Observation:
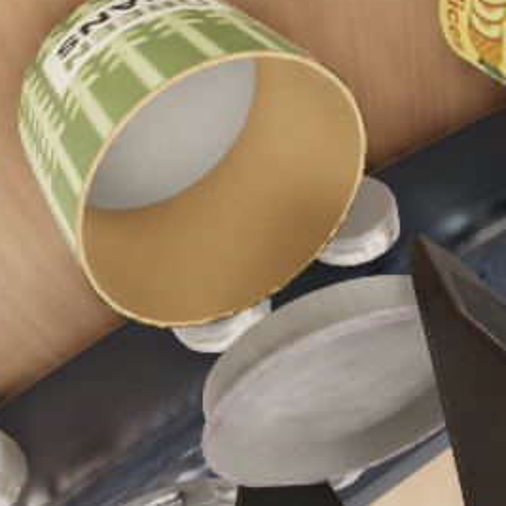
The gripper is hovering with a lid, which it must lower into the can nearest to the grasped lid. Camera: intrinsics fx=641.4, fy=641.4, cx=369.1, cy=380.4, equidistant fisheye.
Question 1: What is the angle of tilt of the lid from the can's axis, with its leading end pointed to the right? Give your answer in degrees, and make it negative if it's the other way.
14
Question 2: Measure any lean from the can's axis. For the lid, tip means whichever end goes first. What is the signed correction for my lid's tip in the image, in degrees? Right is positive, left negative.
-14°
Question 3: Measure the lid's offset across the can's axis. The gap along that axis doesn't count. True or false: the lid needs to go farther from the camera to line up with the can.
False
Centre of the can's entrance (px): [232, 202]
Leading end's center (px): [338, 370]
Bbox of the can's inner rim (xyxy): [81, 57, 360, 321]
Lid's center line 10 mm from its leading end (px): [355, 409]
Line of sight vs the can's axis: 44°
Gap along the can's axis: 26 mm
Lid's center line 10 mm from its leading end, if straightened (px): [365, 403]
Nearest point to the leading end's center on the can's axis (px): [302, 283]
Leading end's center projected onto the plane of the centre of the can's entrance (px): [276, 293]
